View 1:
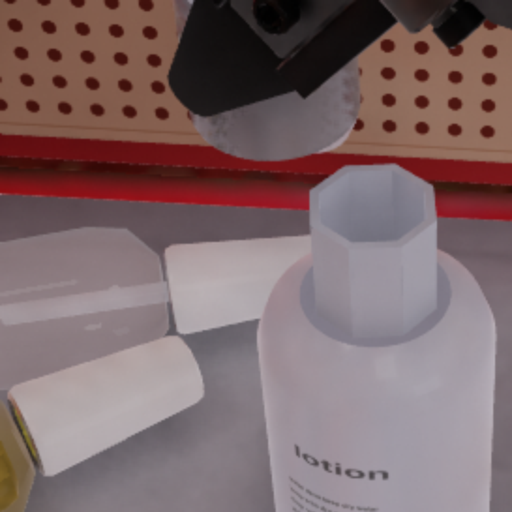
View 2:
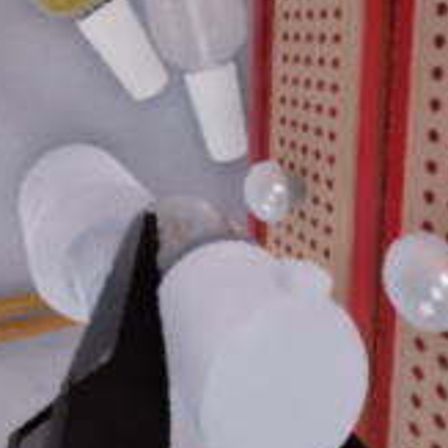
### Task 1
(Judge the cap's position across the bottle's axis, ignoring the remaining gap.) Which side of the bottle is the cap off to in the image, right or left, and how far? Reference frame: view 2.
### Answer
Right, 5.2 mm
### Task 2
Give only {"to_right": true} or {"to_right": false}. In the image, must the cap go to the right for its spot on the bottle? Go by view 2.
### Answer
{"to_right": false}
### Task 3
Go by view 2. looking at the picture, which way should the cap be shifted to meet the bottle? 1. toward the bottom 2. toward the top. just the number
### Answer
1
